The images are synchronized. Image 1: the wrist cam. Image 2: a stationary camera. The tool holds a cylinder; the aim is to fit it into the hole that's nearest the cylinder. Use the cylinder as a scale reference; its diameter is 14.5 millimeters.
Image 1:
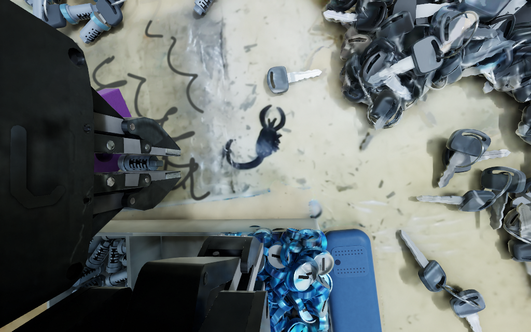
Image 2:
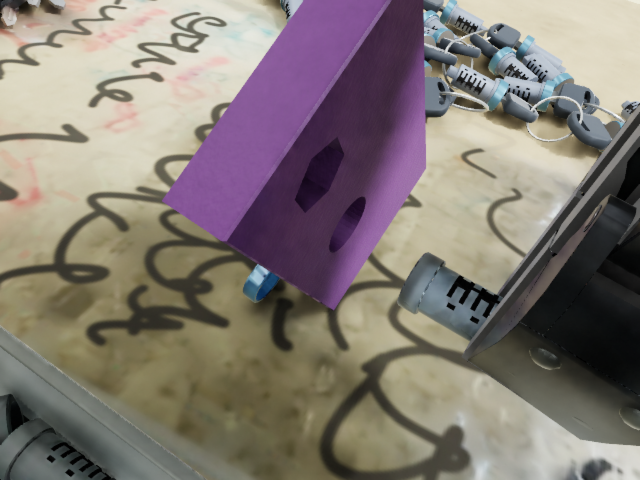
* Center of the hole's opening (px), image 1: [104, 152]
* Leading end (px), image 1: [125, 162]
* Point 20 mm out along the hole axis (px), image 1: [126, 152]
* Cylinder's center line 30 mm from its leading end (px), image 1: [158, 163]
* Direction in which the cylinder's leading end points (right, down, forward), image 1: [-0.99, -0.02, 0.16]
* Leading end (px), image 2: [412, 277]
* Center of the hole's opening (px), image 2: [347, 225]
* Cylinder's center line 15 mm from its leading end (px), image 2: [469, 310]
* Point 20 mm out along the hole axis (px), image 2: [411, 263]
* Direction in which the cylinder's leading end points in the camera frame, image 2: [-0.82, -0.47, 0.33]
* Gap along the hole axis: 23.1 mm
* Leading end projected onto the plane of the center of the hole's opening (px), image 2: [333, 230]
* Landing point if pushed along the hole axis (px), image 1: [99, 161]
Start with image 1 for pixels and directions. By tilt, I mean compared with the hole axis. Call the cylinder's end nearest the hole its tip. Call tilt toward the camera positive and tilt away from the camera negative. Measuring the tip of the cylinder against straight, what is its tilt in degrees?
-2°
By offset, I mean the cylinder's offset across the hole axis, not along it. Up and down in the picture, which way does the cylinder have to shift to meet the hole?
Up
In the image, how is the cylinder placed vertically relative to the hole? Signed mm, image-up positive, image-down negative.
-8.4 mm
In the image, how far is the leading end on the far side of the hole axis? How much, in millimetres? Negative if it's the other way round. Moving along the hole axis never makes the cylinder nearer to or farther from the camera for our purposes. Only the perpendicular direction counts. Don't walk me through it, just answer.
-4.5
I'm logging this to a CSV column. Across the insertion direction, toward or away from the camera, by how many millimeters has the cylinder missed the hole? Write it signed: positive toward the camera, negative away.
4.5
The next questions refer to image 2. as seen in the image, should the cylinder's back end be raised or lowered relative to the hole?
it should be lowered.
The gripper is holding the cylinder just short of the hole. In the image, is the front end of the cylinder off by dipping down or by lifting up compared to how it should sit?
down
